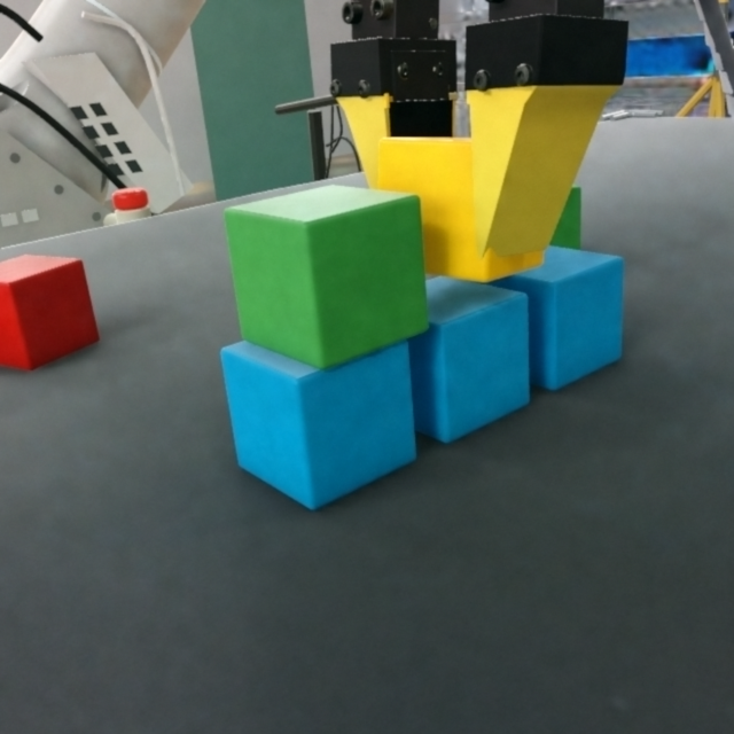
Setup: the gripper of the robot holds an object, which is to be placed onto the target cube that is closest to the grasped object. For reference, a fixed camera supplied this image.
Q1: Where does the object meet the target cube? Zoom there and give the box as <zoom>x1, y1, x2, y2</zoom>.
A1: <zoom>310, 30, 700, 420</zoom>
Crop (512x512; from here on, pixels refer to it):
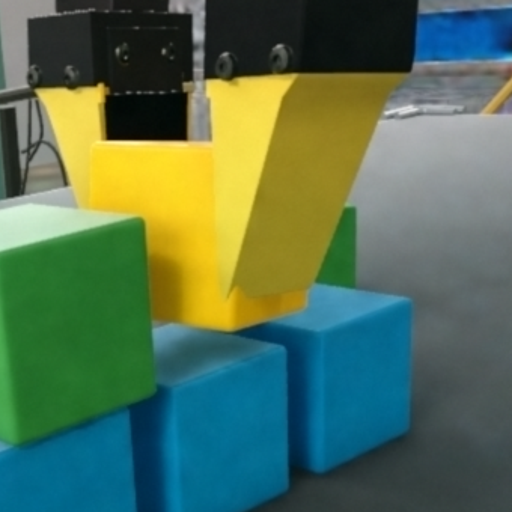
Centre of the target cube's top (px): [173, 351]
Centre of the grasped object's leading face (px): [198, 311]
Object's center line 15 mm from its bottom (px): [202, 228]
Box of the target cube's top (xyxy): [60, 320, 290, 389]
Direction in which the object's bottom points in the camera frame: [-0.02, 0.96, 0.29]
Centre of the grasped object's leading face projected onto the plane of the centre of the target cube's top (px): [200, 349]

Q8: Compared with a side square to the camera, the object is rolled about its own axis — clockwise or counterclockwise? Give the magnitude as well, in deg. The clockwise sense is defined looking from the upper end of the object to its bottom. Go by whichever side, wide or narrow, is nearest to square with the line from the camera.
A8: 29 degrees clockwise

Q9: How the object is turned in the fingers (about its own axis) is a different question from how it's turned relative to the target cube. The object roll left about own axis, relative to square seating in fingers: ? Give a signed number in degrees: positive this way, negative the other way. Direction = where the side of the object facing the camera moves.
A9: -16

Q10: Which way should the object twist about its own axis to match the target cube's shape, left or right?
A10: Left

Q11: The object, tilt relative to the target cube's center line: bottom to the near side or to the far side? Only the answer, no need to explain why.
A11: Near side

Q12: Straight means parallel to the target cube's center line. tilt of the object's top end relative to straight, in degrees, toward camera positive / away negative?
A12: -6°

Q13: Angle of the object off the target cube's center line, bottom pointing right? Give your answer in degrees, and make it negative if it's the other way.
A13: -6
